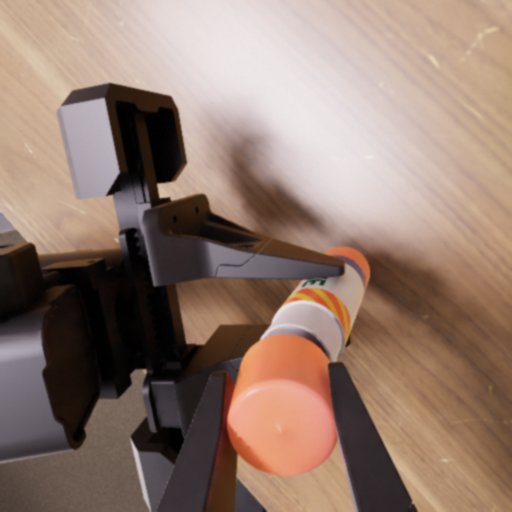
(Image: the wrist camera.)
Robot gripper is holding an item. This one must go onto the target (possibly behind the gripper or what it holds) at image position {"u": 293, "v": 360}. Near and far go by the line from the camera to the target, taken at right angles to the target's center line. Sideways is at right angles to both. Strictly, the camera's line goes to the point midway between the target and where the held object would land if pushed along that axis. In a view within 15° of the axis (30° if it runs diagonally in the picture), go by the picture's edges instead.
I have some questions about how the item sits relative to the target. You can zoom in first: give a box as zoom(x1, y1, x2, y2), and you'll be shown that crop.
zoom(200, 300, 400, 500)
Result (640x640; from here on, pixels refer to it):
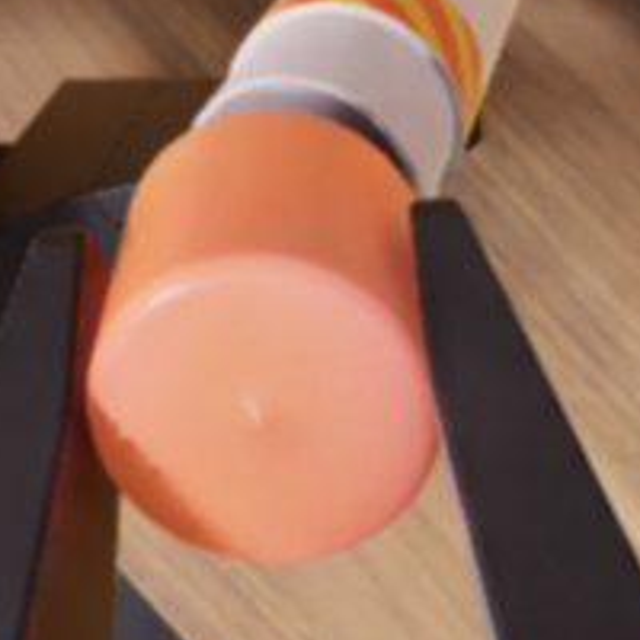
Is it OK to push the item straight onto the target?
Not yet. Swing the item's tail end 13° left and 7° away from the camera, pivoting on its leading end. Then push it straight on.
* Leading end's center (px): (274, 245)
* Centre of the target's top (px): (297, 193)
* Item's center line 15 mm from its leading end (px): (267, 342)
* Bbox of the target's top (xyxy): [180, 77, 422, 304]
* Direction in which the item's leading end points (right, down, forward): [0.10, -0.26, 0.96]
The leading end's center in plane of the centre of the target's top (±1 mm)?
No
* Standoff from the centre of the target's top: 9.7 mm
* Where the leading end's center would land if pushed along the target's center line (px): (302, 194)
